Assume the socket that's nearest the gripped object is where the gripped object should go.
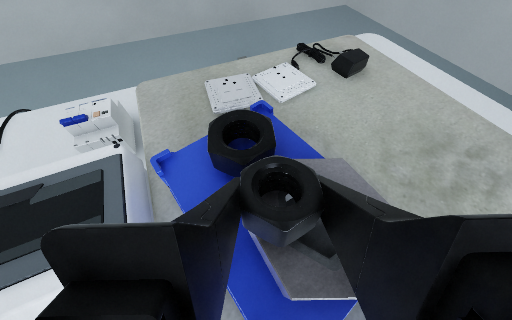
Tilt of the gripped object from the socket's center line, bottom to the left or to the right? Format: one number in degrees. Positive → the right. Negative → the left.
1.2
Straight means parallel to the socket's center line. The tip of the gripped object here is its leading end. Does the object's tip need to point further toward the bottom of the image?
No
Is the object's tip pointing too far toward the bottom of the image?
Yes
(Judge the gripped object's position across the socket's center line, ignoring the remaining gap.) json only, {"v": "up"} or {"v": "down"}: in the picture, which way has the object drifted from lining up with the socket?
{"v": "up"}
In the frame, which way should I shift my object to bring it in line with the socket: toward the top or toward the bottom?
bottom
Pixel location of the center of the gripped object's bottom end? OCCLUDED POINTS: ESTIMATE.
[276, 209]
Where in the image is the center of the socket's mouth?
[322, 214]
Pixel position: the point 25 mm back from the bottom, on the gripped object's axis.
[280, 186]
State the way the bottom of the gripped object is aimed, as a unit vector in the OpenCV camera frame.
[0.02, 0.67, 0.74]
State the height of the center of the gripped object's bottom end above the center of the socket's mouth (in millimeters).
3.6 mm
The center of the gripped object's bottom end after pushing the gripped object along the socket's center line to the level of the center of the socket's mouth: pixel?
[276, 211]
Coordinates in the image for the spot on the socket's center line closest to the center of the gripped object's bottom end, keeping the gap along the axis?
[324, 212]
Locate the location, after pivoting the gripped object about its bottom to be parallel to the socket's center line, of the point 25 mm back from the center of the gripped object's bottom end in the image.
[281, 193]
